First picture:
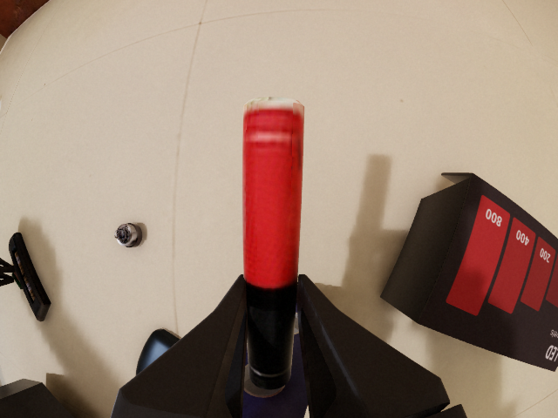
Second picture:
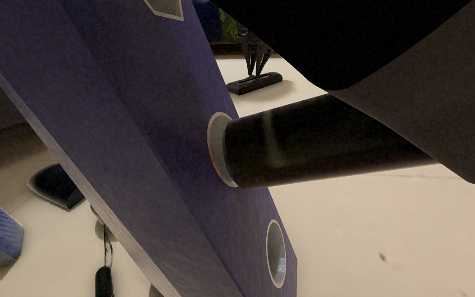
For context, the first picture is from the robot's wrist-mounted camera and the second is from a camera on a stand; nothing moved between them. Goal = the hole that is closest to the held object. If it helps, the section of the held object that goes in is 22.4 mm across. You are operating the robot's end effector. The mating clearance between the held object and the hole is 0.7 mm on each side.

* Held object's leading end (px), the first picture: (269, 376)
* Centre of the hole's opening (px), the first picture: (262, 378)
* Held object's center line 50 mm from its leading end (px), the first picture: (270, 304)
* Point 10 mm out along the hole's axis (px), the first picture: (263, 368)
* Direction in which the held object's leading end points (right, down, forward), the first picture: [-0.02, 0.98, 0.22]
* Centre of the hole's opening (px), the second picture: (230, 148)
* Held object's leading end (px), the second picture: (235, 155)
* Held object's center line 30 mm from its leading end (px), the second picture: (337, 134)
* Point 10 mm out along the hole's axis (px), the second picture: (257, 142)
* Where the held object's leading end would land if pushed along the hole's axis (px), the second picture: (228, 157)
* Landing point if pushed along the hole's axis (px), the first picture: (269, 378)
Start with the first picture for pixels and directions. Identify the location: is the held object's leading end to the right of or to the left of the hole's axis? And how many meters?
Right, 0.0039 m
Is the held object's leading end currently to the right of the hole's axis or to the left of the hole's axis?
Right
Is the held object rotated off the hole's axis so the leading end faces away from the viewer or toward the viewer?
Toward
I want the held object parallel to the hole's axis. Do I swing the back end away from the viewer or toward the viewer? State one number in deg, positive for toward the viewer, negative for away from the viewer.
5
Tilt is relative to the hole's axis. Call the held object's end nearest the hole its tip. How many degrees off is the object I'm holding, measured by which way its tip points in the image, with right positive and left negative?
4°
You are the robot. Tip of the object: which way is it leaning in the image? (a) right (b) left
a
